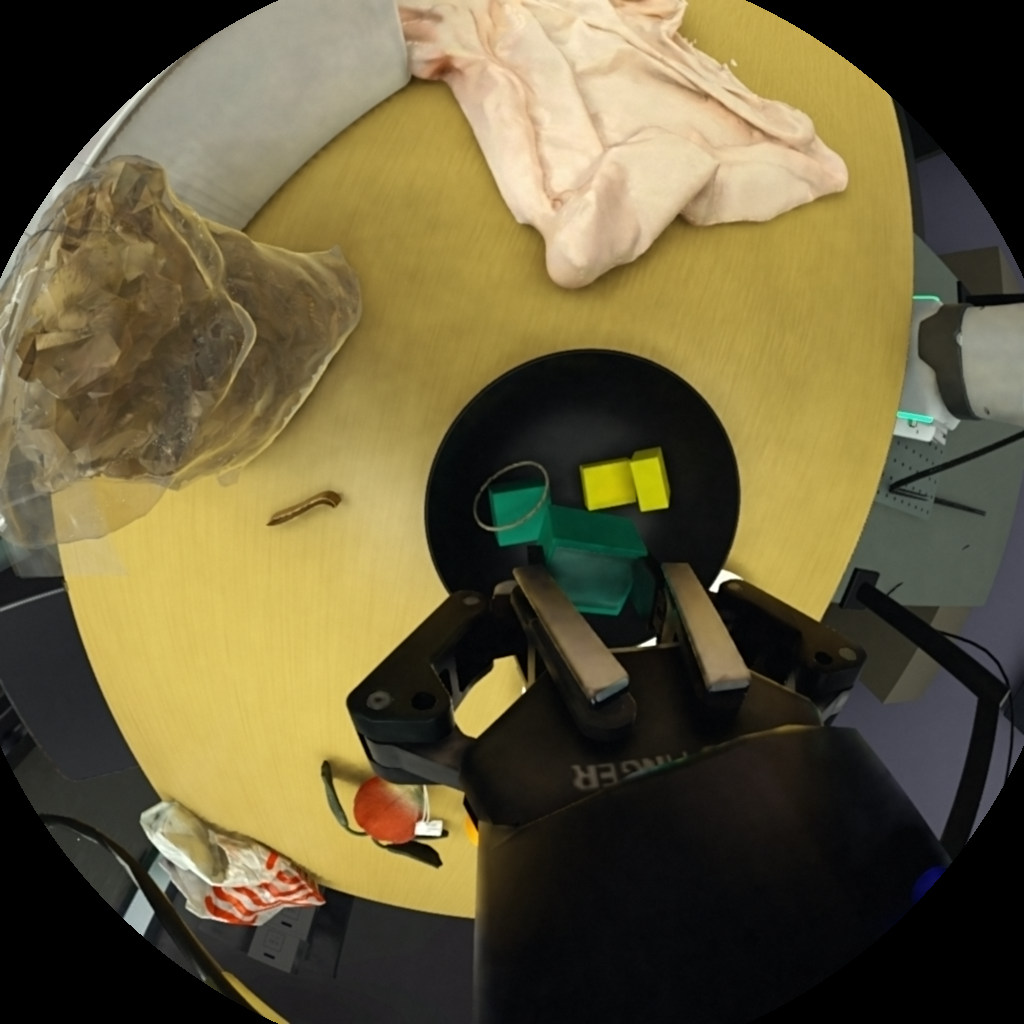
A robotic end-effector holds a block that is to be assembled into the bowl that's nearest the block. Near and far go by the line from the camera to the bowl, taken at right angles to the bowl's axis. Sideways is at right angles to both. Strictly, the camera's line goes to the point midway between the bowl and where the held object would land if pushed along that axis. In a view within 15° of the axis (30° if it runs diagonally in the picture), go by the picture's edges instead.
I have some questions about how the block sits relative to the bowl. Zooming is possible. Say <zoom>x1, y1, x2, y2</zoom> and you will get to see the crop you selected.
<zoom>320, 260, 880, 820</zoom>
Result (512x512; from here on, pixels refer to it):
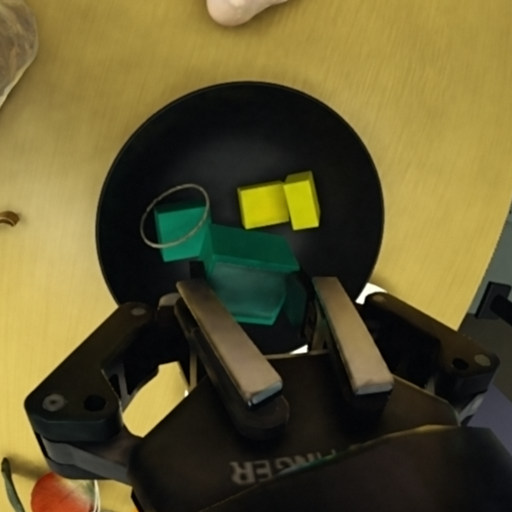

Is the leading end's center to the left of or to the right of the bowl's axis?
left

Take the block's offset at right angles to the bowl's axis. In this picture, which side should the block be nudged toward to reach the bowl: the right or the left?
It should be nudged toward the right.

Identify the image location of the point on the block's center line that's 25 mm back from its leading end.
[245, 291]

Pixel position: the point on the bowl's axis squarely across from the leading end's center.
[257, 249]

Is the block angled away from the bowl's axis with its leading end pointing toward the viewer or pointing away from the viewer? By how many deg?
toward, 12°

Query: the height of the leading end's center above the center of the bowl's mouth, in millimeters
13.4 mm

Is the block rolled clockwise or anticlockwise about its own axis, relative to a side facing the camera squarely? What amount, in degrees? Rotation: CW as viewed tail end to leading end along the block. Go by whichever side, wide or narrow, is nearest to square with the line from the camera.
clockwise, 28°

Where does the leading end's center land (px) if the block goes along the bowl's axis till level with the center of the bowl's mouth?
[233, 250]

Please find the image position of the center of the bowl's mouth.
[251, 240]

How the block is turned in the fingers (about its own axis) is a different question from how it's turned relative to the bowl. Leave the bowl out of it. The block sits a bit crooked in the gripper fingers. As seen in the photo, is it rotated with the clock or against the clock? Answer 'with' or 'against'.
with

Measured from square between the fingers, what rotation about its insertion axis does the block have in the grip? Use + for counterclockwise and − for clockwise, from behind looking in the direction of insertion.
-13°

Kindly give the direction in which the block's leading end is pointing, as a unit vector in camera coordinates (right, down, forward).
[0.00, -0.52, 0.86]

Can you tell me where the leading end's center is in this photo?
[237, 259]

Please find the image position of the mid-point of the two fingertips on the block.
[241, 278]

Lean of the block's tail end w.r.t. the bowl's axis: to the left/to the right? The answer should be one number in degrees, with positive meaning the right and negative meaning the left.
-8
